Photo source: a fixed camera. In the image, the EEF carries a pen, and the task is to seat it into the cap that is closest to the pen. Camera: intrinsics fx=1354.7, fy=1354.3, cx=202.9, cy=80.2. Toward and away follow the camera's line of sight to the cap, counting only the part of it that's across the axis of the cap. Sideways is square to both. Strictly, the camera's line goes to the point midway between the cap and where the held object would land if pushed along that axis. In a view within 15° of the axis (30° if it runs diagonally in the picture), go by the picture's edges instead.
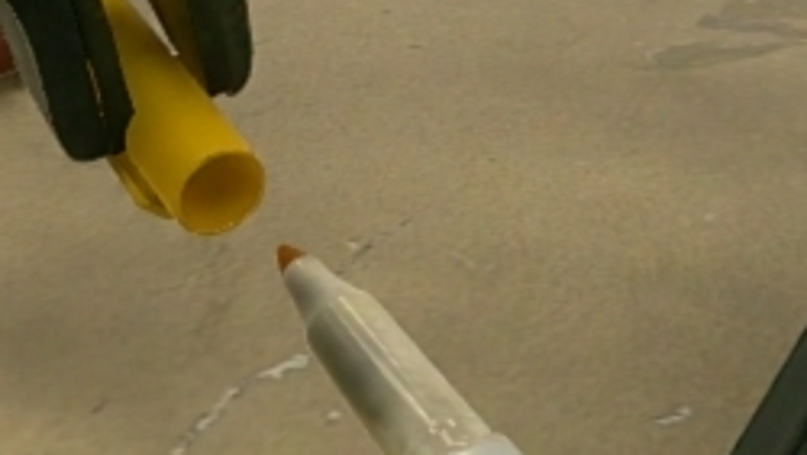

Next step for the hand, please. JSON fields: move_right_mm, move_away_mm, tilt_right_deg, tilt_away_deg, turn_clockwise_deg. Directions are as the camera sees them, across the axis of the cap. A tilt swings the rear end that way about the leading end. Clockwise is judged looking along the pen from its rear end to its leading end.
{"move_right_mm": -1.5, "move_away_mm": -2.6, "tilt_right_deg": 0, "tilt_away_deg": 0, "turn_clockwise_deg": 0}
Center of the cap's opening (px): x=220, y=193
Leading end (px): x=281, y=247
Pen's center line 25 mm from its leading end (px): x=408, y=409
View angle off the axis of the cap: 42 degrees
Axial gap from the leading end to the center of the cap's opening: 9.2 mm
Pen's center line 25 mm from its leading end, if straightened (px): x=409, y=409
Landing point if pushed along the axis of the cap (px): x=243, y=199
